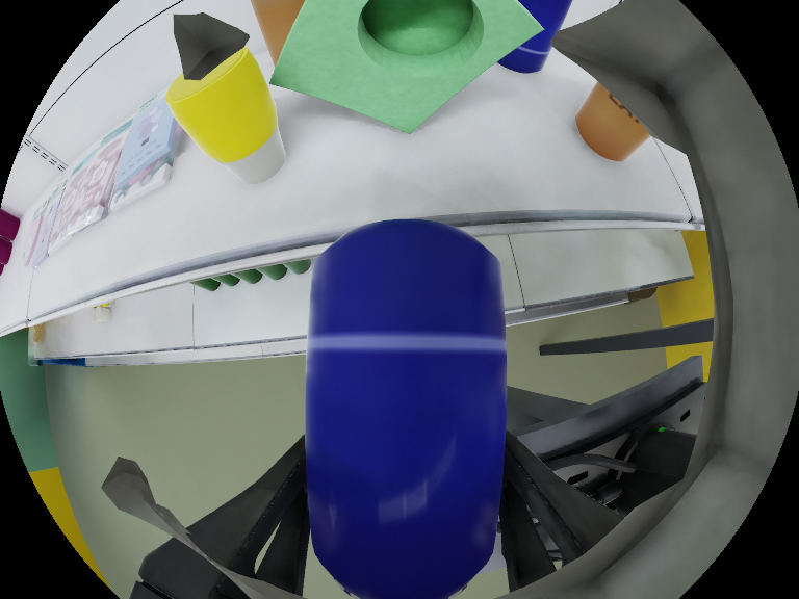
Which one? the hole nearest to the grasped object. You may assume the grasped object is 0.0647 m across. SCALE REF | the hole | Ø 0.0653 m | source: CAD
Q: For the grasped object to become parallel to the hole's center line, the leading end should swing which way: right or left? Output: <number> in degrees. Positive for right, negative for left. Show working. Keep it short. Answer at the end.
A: Leading end at (407, 254)
50 mm back along its center line: (406, 398)
If it were straight, that would be at (409, 398)
The difference has a component of 2.9 px left
At about 3.02 px/mm, that's 2.9 / 3.02 = 1.0 mm
Its rear end leans asin(1.0 / 50) = 1° that way, so its leading end points right
So: -1
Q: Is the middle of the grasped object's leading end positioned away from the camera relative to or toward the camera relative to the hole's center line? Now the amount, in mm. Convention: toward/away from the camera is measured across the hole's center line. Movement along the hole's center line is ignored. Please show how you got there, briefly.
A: Leading end at (407, 254), hole at (421, 31)
Gap along the axis ≈ 118.9 mm
Pushed straight in, it lands at (402, 68)
Its miss has a component of 35.2 px away from the camera
Scale that way ≈ 1.42 px/mm
Offset = 35.2 / 1.42 = 24.8 mm
So: 24.8 mm away
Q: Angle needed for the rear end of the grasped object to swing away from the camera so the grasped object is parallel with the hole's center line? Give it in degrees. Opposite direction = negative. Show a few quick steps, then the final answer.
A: If it were straight, the grasped object would be seen about 70° from end-on
It's seen about 68° from end-on
Its rear end leans 70 - 68 = 2° toward the camera, so its leading end points away from the camera
So: +2
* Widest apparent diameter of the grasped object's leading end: 152 px
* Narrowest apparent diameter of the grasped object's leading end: 61 px
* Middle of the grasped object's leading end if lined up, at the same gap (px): (444, 222)
